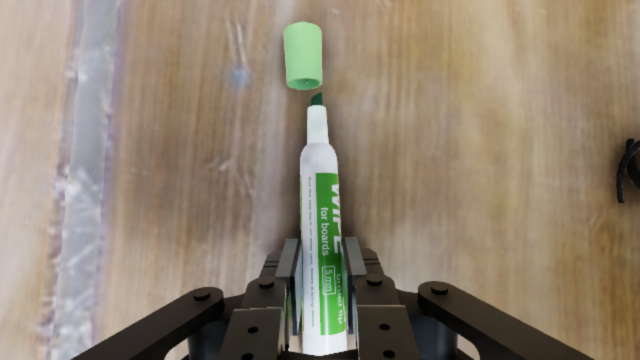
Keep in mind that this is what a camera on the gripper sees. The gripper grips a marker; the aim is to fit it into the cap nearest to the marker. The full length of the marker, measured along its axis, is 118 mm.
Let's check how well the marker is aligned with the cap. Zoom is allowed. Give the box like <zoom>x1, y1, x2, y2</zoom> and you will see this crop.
<zoom>250, 60, 360, 170</zoom>
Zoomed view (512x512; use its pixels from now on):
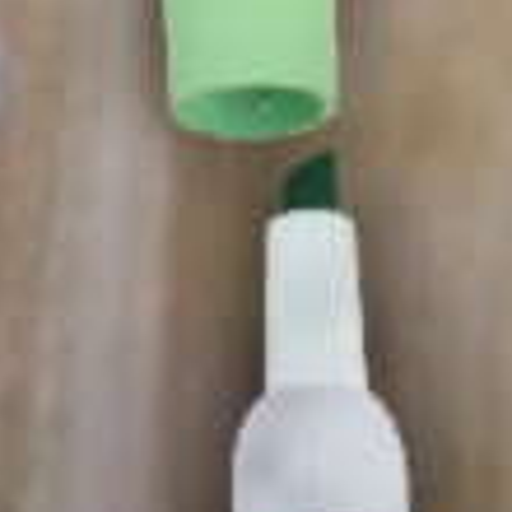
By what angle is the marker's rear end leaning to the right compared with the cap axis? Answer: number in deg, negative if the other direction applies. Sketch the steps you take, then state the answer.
Leading end at (317, 152)
20 mm back along its center line: (324, 361)
If it were straight, that would be at (328, 361)
The difference has a component of 3.2 px to the left
At about 10.75 px/mm, that's 3.2 / 10.75 = 0.3 mm
Its rear end leans asin(0.3 / 20) = 1° that way, so its leading end points to the right
So: -1
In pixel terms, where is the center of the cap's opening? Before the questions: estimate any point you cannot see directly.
(254, 111)
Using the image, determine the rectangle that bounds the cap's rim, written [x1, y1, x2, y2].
[183, 85, 325, 136]
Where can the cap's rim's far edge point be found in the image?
(257, 136)
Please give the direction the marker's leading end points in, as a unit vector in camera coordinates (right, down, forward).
[-0.03, -0.99, 0.10]
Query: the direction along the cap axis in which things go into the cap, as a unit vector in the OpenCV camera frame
[-0.05, -0.99, 0.10]
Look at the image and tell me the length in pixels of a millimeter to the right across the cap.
10.6
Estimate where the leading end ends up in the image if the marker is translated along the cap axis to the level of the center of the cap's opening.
(315, 106)
